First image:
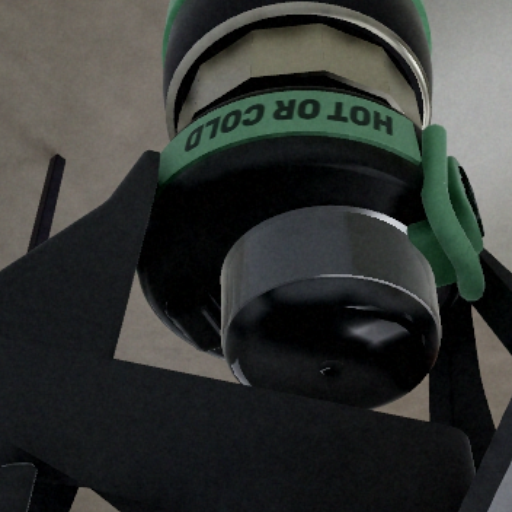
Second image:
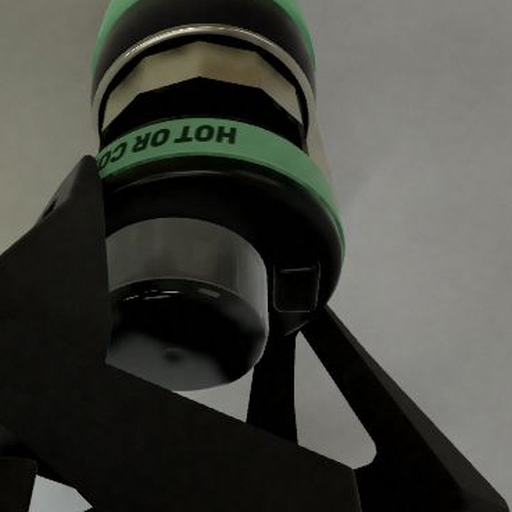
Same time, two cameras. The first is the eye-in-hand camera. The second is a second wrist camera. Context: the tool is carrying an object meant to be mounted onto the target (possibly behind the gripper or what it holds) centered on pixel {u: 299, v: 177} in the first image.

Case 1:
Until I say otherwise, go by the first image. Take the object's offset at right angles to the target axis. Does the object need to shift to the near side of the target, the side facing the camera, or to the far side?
far
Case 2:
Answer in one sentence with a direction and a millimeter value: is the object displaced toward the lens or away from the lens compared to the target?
It is displaced 3.8 mm toward the lens.
